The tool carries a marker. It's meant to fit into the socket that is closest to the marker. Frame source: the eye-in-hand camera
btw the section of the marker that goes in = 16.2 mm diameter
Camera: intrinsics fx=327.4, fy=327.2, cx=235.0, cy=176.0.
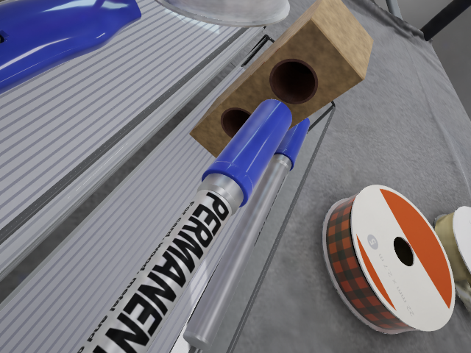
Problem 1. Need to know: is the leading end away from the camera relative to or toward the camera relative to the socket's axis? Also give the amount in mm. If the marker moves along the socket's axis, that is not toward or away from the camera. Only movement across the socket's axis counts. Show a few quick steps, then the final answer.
Leading end at (274, 115), socket at (293, 82)
Gap along the axis ≈ 17.9 mm
Pushed straight in, it lands at (286, 93)
Its miss has a component of 13.1 px away from the camera
Scale that way ≈ 1.99 px/mm
Offset = 13.1 / 1.99 = 6.6 mm
=> 6.6 mm away
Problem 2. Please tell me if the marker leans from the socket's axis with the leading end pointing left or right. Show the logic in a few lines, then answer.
Leading end at (274, 115)
50 mm back along its center line: (219, 195)
If it were straight, that would be at (229, 200)
The difference has a component of 11.3 px left
At about 3.12 px/mm, that's 11.3 / 3.12 = 3.6 mm
Its tail end leans asin(3.6 / 50) = 4° that way, so its leading end points right
=> Right
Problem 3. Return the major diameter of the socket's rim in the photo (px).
44
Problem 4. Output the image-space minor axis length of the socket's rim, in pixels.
39
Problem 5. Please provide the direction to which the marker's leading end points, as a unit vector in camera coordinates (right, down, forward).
[0.43, -0.64, 0.64]
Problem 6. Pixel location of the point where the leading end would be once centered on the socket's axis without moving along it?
(281, 103)
